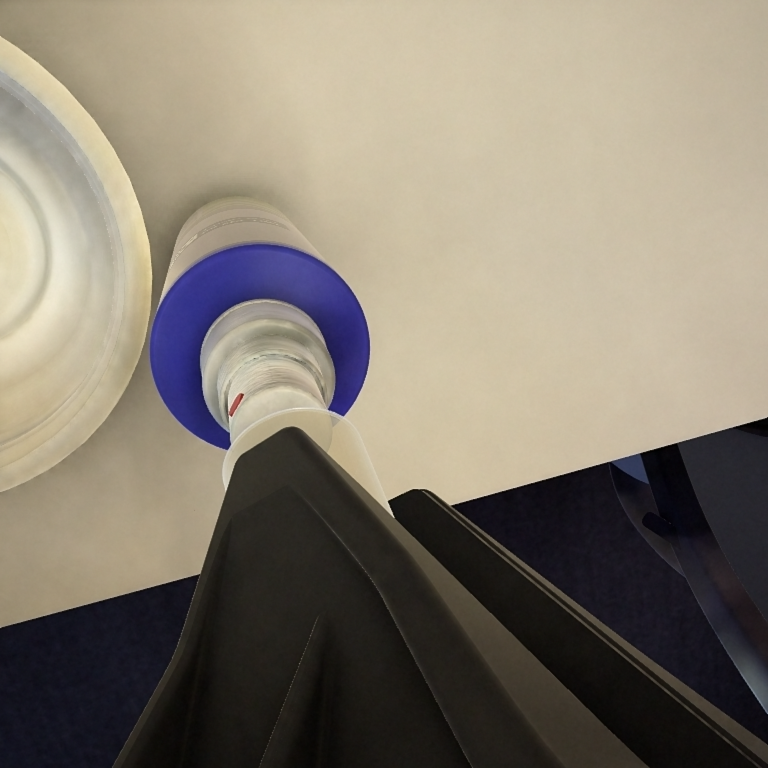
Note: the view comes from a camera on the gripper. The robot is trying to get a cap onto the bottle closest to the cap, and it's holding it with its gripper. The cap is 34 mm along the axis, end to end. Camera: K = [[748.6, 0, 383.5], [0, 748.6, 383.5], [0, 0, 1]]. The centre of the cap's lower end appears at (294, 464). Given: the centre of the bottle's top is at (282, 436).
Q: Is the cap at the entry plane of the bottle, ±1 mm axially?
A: No
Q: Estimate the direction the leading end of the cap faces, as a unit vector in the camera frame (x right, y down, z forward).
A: [-0.29, -0.56, 0.77]
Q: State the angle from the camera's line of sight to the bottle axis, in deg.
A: 22.8 deg
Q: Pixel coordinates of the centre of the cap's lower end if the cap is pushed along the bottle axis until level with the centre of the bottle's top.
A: (287, 436)
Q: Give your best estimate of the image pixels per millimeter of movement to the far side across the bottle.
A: 5.5
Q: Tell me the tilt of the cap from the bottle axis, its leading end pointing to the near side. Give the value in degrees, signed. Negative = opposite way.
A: 17.2
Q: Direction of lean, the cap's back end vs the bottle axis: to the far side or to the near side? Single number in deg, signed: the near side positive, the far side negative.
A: -17.2
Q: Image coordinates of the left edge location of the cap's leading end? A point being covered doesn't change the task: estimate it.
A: (224, 485)
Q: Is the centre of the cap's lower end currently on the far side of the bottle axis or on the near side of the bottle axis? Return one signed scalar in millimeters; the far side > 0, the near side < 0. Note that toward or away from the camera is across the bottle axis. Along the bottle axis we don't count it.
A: 0.4
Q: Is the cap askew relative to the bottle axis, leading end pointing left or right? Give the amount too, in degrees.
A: Left, 1.2 deg
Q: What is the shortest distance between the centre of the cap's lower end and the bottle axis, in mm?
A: 0.8 mm
